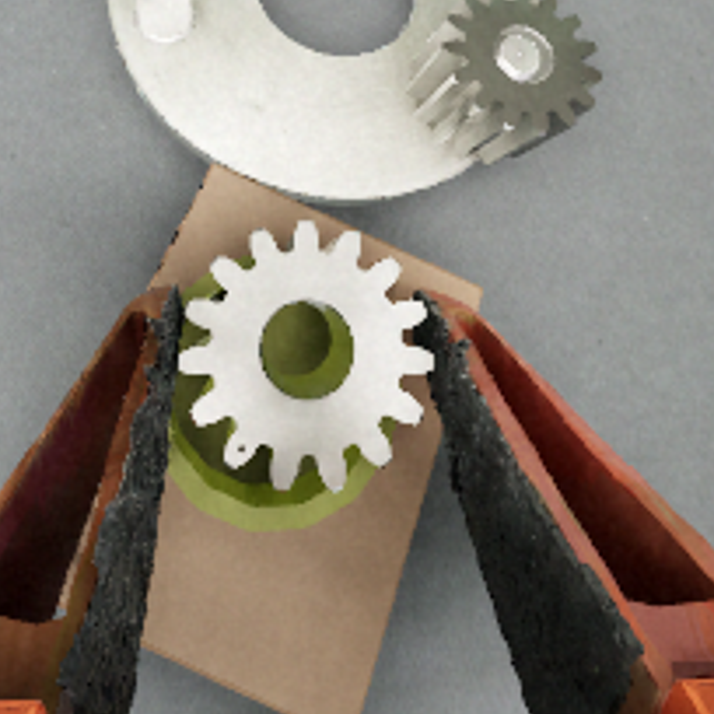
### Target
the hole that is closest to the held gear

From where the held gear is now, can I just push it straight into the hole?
No. Tilt the held gear's back end 5.1 degrees to the right and 3.0 degrees toward the top of the picture, pivoting on its leading end. Shift the held gear 3.7 mm to the left and 8.7 mm toward the bottom of the picture. Then push it straight in.
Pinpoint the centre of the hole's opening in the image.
(276, 381)
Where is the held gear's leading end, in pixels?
(295, 337)
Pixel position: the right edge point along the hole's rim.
(382, 379)
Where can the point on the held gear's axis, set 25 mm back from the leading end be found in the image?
(307, 348)
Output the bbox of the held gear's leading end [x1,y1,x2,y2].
[193, 236, 393, 447]
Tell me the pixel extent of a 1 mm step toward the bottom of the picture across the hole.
5.2
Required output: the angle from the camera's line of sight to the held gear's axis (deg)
5.8 degrees
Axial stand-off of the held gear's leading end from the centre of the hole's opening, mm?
Hard to tell when looking along the axis: about 0 to 7 mm. A side view would help.
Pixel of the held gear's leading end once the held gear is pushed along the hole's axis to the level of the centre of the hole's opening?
(293, 337)
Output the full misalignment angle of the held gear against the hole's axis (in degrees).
5.9 degrees
